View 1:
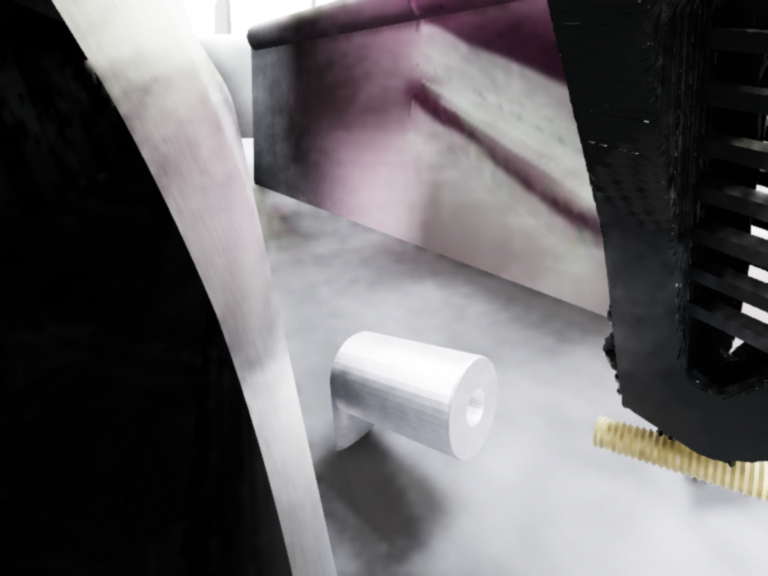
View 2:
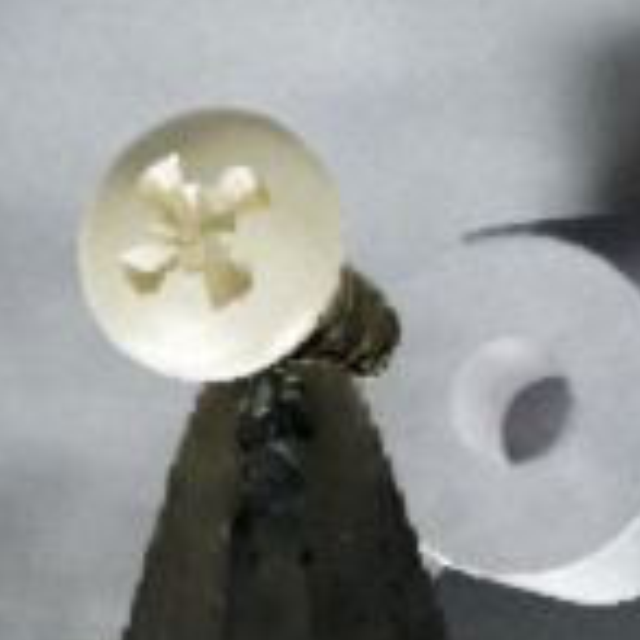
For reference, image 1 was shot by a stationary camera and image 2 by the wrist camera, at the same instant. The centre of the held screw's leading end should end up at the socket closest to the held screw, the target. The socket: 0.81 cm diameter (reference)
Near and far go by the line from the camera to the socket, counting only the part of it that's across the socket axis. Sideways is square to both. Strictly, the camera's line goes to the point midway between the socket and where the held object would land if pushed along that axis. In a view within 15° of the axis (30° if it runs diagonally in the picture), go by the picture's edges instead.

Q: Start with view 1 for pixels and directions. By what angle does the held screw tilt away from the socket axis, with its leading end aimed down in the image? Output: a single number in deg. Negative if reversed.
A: 0
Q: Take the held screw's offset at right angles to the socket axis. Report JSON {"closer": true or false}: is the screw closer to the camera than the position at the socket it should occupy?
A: {"closer": false}
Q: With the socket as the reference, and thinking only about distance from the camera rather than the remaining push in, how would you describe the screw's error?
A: Further from the camera than the target
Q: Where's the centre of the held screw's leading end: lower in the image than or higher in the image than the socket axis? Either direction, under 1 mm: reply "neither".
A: Higher
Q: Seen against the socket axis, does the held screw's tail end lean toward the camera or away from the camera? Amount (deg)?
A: 1 deg toward
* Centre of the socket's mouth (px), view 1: [475, 407]
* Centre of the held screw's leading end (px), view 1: [597, 430]
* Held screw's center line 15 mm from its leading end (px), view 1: [701, 461]
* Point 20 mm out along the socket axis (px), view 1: [576, 439]
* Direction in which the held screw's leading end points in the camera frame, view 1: [-0.74, -0.08, 0.67]
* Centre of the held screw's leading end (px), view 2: [348, 333]
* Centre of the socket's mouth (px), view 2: [512, 400]
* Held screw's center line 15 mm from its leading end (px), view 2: [273, 284]
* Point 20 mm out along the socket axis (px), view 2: [444, 351]
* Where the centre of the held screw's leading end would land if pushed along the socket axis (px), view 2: [438, 390]
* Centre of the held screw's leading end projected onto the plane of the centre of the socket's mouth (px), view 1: [486, 398]
